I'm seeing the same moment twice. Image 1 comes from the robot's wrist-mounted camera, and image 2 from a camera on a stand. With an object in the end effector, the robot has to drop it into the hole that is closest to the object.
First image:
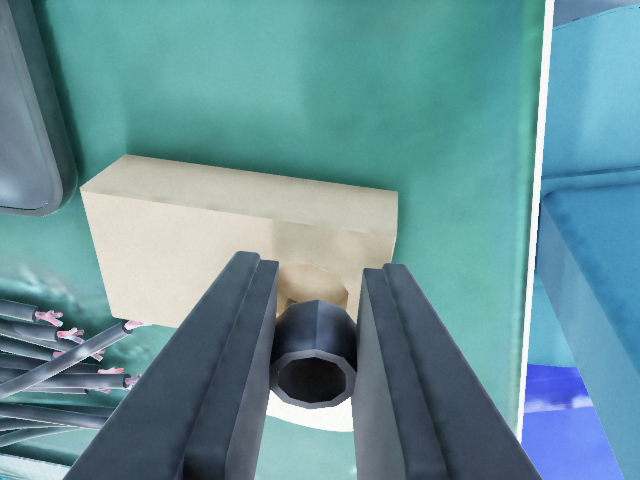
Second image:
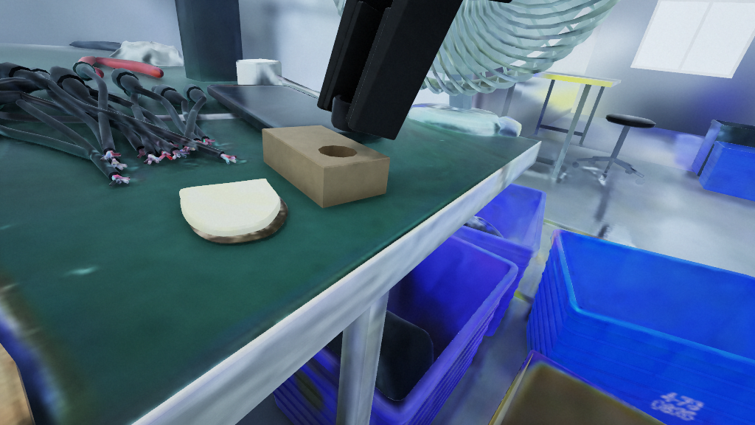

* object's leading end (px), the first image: [315, 330]
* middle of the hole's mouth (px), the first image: [306, 296]
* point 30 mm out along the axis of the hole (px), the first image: [268, 430]
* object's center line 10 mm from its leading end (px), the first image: [312, 377]
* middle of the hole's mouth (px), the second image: [337, 151]
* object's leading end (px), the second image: [349, 126]
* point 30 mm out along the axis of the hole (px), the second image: [341, 76]
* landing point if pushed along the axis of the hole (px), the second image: [347, 152]
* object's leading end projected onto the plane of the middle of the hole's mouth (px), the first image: [324, 289]

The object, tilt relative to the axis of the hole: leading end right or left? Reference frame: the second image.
left

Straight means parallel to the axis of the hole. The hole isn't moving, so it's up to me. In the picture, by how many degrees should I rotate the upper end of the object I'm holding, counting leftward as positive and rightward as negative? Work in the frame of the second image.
4°

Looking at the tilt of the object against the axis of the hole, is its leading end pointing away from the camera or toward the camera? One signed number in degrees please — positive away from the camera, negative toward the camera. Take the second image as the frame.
6

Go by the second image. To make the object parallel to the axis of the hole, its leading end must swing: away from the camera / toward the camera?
toward

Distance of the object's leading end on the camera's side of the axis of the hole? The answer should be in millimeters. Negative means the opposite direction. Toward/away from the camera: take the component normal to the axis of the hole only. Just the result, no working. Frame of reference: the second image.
1.4

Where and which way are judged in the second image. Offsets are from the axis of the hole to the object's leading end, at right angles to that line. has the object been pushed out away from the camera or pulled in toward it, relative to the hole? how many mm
pulled in toward the camera, 1.4 mm
